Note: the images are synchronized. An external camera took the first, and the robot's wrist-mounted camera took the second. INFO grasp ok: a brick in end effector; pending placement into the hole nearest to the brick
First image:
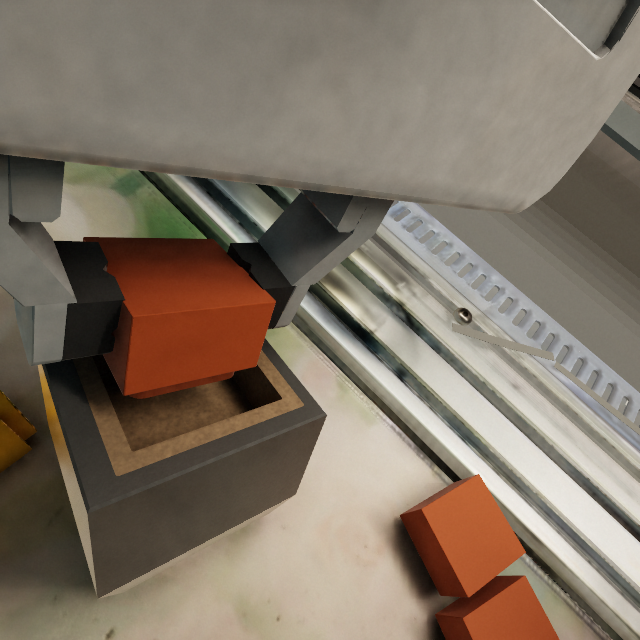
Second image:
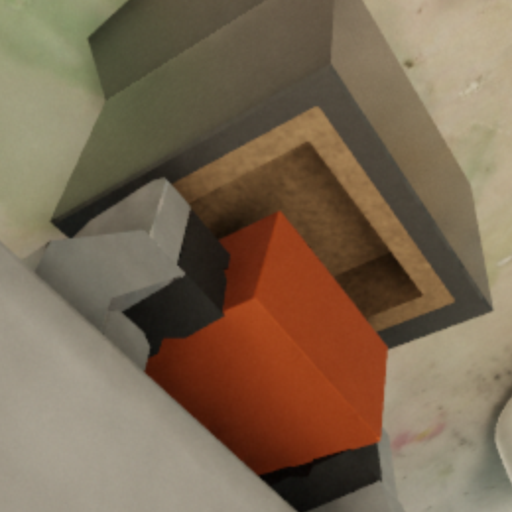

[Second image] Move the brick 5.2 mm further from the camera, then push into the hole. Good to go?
No. That move goes the wrong way. Tilt the brick's back end 6° to the right and 3° further from the camera, pivoting on its leading end. Shift the brick 5.2 mm nearer to the camera. Then push it straight in.
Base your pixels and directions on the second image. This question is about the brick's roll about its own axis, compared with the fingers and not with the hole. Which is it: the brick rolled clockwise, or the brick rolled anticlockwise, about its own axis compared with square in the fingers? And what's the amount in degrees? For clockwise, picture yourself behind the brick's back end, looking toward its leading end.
0°
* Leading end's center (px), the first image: x=166, y=354
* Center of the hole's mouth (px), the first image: x=184, y=369
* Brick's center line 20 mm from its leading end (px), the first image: x=178, y=285
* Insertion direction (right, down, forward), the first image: [-0.25, 0.78, 0.57]
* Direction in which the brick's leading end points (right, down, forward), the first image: [-0.31, 0.82, 0.48]
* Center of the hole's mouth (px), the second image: x=277, y=268
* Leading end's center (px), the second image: x=263, y=297
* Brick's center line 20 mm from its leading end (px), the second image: x=239, y=385
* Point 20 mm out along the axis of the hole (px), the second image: x=266, y=361
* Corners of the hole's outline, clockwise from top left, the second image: x=120, y=239, x=308, y=140, x=423, y=295, x=253, y=362
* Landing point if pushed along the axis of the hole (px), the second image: x=264, y=288
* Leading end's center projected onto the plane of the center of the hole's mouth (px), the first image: x=166, y=360
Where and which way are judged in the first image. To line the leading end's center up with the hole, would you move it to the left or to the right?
Right
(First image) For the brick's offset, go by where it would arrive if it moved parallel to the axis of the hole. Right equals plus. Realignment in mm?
4.5 mm
